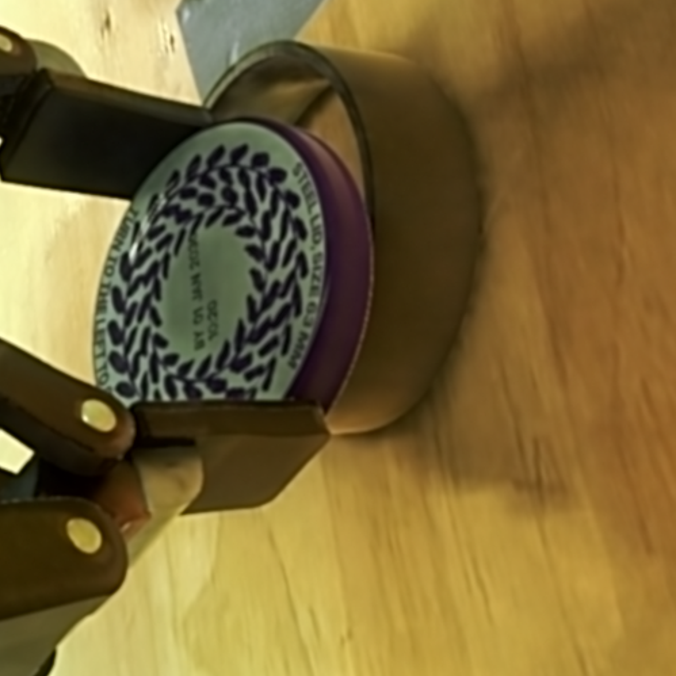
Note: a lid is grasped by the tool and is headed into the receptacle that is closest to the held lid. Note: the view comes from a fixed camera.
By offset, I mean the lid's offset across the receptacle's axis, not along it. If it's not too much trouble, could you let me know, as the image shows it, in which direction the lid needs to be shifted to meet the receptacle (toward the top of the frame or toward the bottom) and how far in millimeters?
Toward the top of the frame, 12.1 mm
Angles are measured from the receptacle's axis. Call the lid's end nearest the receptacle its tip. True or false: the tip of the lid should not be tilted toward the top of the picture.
False
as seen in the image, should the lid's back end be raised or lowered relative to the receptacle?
it should be lowered.
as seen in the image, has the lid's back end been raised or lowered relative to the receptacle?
it's been raised.
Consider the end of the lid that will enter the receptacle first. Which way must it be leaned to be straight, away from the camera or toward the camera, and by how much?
Toward the camera, 8.6°
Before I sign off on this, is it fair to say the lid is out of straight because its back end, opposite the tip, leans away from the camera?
No
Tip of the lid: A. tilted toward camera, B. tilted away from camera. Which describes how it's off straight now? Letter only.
B
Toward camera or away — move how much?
25.8 mm away from the camera.
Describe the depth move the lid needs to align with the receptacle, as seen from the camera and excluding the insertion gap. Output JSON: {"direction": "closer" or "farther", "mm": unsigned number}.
{"direction": "farther", "mm": 25.8}
